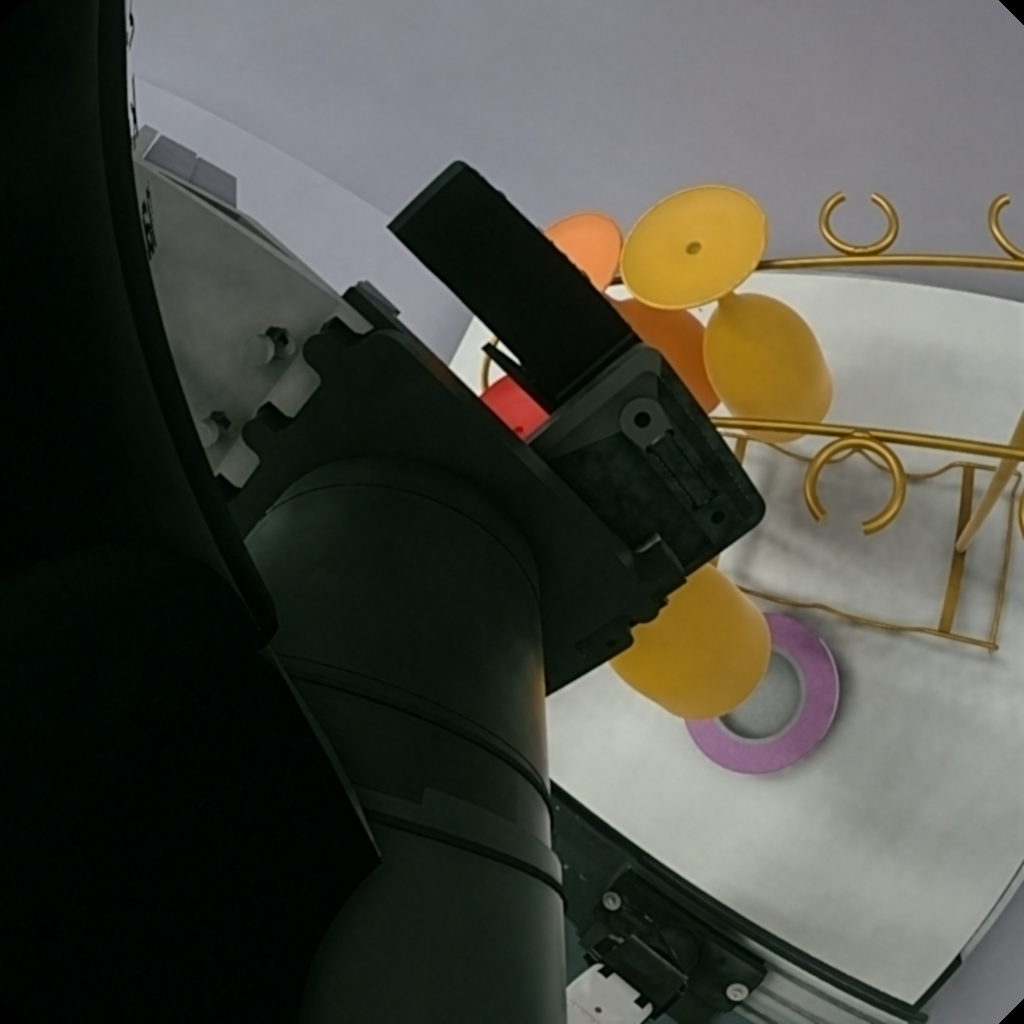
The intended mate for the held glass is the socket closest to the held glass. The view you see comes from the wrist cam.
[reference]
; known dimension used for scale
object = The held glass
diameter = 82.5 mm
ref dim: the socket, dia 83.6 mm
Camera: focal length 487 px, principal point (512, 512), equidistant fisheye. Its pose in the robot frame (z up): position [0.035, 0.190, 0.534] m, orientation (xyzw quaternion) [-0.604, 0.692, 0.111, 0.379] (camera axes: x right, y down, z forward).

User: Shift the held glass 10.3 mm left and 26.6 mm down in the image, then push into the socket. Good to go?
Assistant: No. Tilt the held glass's tail end 4° right and 16° down in the image, pivoting on its leading end. Then make that move, and slide it straight in.

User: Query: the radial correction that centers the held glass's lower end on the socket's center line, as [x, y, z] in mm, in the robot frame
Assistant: [-26.8, 9.7, 0.0]

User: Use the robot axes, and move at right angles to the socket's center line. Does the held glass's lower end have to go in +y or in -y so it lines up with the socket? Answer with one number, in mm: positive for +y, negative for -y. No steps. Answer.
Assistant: 9.7

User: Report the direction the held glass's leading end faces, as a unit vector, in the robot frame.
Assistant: [-0.28, -0.07, -0.96]

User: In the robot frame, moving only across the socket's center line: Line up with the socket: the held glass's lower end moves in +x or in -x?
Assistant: -x

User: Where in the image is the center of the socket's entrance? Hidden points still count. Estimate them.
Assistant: (756, 693)

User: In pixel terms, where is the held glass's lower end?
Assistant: (706, 653)

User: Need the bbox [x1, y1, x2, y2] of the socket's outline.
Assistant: [713, 648, 800, 738]

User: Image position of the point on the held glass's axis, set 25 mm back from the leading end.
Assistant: (688, 639)

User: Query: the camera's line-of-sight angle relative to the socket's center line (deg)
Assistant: 13

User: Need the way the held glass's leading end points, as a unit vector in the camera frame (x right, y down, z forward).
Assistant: [0.68, 0.53, 0.51]

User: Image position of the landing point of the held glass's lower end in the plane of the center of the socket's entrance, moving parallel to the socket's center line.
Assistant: (764, 663)

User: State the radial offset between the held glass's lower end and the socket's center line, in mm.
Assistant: 28.5
